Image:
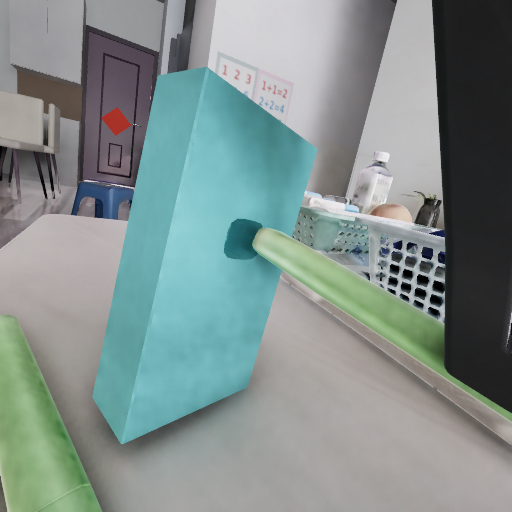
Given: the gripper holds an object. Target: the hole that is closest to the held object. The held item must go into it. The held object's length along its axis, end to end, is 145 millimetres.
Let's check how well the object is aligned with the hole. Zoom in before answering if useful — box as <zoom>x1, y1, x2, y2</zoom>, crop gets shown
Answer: <zoom>160, 130, 390, 360</zoom>
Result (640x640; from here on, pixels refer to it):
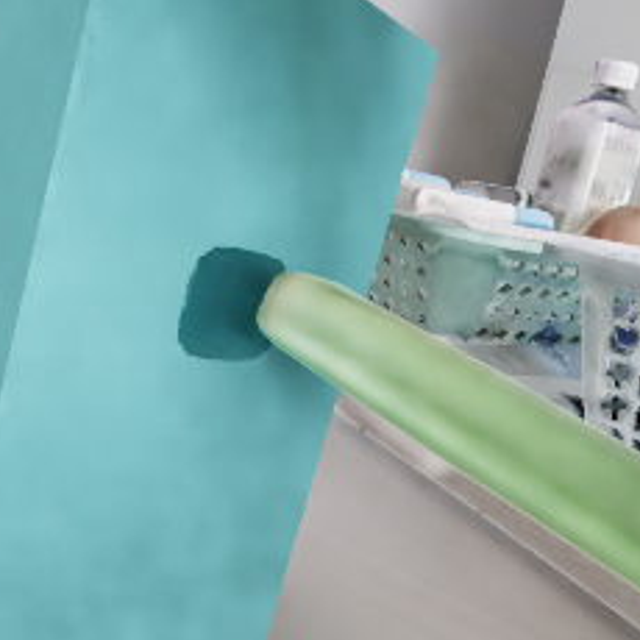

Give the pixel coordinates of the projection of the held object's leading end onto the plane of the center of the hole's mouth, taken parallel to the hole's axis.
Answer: (265, 292)

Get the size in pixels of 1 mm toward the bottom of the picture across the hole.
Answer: 7.7

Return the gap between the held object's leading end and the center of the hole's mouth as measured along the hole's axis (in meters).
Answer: 0.0033 m

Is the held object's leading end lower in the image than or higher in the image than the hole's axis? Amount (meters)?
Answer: higher, 0.0030 m

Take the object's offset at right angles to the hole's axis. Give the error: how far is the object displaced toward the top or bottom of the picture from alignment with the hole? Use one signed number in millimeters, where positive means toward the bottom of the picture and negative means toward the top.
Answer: -3.0 mm

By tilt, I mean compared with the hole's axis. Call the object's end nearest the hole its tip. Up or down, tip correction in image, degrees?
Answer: Down 10°

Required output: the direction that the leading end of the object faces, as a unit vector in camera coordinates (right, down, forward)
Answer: [-0.72, -0.48, 0.50]

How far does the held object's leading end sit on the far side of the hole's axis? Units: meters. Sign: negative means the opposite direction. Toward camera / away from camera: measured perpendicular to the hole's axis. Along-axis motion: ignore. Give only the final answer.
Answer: 0.0046

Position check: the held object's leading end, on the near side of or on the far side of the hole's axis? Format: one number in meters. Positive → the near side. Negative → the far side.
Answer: -0.0046

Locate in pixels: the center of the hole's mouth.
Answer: (236, 306)

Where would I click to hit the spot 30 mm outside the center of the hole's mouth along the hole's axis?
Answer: (434, 380)

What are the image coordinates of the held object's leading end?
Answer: (284, 298)

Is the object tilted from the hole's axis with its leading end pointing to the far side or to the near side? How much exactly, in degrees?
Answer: near side, 7 deg

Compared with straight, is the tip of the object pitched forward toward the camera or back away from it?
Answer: The tip is pitched forward toward the camera.

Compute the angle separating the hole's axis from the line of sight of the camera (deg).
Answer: 49 deg
